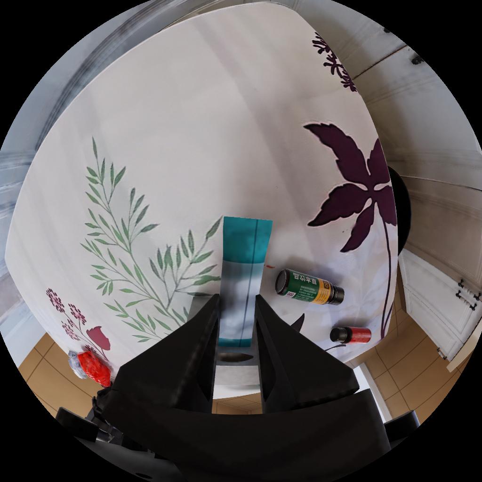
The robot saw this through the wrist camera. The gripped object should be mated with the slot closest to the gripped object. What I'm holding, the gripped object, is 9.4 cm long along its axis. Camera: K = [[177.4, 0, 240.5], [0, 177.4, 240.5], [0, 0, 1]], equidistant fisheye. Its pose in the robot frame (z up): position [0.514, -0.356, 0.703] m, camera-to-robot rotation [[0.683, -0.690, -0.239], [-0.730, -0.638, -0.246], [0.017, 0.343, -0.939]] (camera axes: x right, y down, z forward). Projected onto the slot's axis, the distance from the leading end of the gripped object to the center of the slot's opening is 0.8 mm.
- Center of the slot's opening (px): [232, 357]
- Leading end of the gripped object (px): [233, 346]
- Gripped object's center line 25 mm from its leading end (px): [236, 323]
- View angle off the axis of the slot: 32 degrees
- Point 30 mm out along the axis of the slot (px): [234, 331]
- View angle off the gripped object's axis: 40 degrees
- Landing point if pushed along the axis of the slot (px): [233, 347]
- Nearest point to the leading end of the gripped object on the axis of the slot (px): [232, 356]
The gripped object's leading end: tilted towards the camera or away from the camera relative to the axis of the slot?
Towards
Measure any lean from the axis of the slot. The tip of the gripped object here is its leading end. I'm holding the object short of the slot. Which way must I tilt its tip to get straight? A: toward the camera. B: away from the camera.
B
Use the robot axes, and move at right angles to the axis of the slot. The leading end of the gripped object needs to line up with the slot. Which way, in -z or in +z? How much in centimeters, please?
0.95 cm +z
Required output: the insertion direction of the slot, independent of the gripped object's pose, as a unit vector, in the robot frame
[-0.78, -0.63, 0.00]
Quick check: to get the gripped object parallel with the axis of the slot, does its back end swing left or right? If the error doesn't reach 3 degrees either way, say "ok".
ok
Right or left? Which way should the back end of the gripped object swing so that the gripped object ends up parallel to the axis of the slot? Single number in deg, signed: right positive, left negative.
-2
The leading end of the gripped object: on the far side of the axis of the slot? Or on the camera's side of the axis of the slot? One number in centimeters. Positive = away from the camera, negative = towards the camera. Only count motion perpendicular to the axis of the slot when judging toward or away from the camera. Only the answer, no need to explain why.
0.95
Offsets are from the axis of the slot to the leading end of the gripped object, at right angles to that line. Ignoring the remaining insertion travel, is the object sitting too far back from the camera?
Yes.
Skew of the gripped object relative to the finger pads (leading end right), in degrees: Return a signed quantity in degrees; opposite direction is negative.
-5
